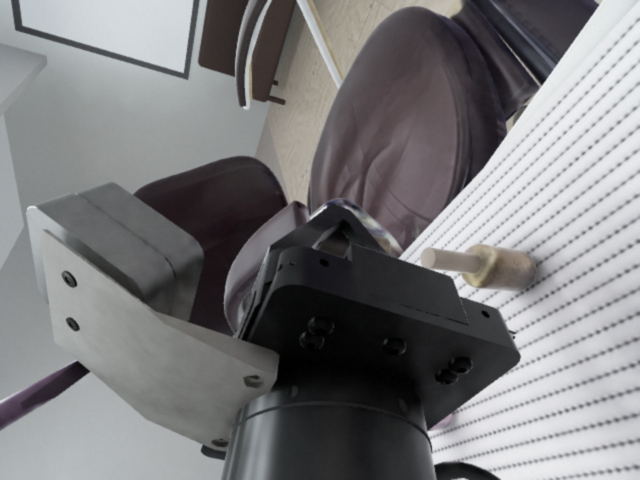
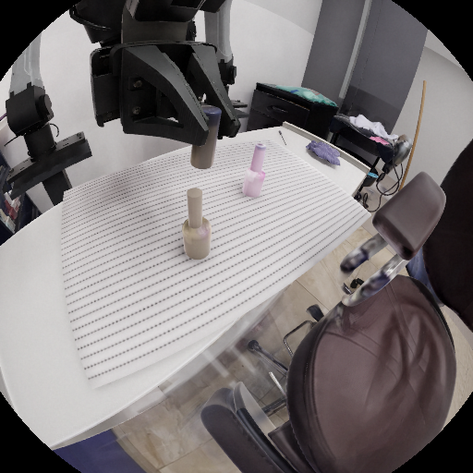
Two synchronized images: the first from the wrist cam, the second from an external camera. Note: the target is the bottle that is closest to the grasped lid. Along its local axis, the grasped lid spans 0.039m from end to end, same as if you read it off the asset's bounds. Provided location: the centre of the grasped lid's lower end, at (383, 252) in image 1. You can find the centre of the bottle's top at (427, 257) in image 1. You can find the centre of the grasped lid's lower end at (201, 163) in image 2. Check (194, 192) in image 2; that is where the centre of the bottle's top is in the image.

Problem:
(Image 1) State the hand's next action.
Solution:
Swing the grasped lid's tail end 5 degrees toward the bottom of the picture and 5 degrees to the near side, pivoting on its leading end. Move the grasped lid 4.8 mm to the near side. Then push it straight on.
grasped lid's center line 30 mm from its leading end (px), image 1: (332, 241)
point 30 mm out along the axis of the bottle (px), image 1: (382, 252)
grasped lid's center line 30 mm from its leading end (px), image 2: (207, 122)
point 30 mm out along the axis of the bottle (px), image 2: (194, 156)
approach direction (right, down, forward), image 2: [-0.13, 0.63, 0.76]
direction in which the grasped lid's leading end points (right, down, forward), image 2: [-0.21, 0.55, 0.81]
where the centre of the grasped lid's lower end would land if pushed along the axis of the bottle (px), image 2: (200, 193)
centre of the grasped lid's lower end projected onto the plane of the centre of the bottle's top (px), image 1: (421, 257)
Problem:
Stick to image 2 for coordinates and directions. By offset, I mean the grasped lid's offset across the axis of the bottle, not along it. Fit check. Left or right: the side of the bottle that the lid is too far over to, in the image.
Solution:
Right
